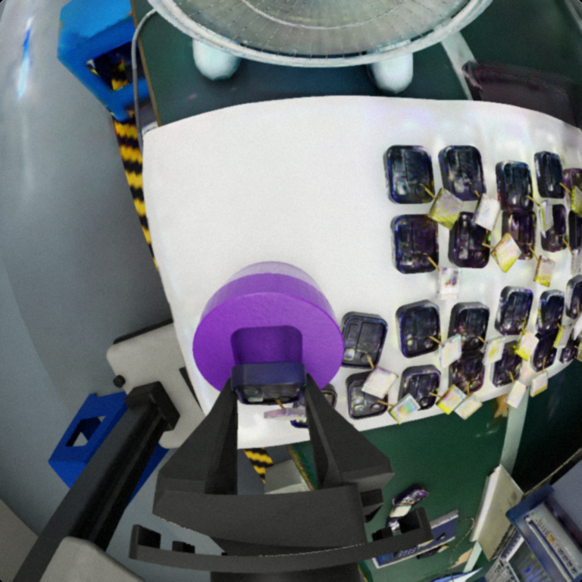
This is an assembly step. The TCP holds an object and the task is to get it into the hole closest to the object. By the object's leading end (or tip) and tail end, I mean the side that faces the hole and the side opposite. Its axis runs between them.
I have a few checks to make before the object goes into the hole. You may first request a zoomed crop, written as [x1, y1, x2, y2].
[170, 300, 330, 460]
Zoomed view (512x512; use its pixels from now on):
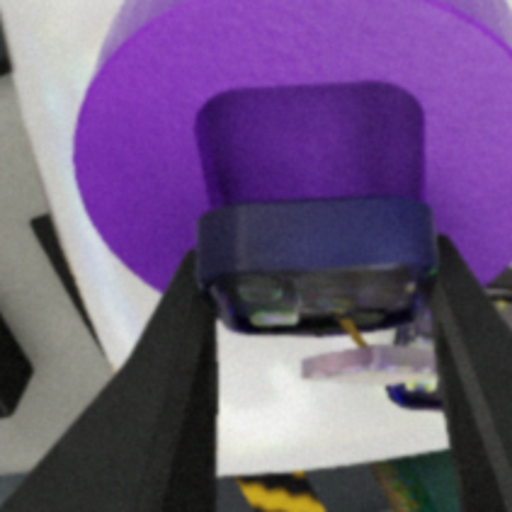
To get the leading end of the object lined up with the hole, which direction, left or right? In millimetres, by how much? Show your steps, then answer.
Leading end at [318, 241], hole at [315, 190]
Gap along the axis ≈ 13.5 mm
Pushed straight in, it lands at [317, 191]
Its miss has a component of 1.8 px right
Scale that way ≈ 5.14 px/mm
Offset = 1.8 / 5.14 = 0.4 mm
Answer: 0.4 mm left
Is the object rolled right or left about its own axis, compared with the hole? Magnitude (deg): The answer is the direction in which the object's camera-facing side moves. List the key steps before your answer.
Across its leading end, its midline runs from [209, 245] to [426, 234]
Matched to the hole, that would run from [210, 246] to [426, 233]
So it's rolled about 2° right
Answer: 2° right
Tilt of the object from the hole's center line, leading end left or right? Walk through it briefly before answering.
Leading end at [318, 241]
20 mm back along its center line: [324, 347]
If it were straight, that would be at [318, 326]
The difference has a component of 5.2 px right
At about 5.84 px/mm, that's 5.2 / 5.84 = 0.9 mm
Its tail end leans asin(0.9 / 20) = 3° that way, so its leading end points left
Answer: Left
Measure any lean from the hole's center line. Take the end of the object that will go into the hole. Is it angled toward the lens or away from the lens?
Toward the lens
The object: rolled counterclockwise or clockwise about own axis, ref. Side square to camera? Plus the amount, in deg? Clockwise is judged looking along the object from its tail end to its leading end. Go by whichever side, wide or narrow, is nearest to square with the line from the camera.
1° counterclockwise
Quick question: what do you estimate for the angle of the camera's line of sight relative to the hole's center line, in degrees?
43
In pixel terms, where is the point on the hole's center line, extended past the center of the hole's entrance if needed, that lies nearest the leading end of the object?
[316, 240]
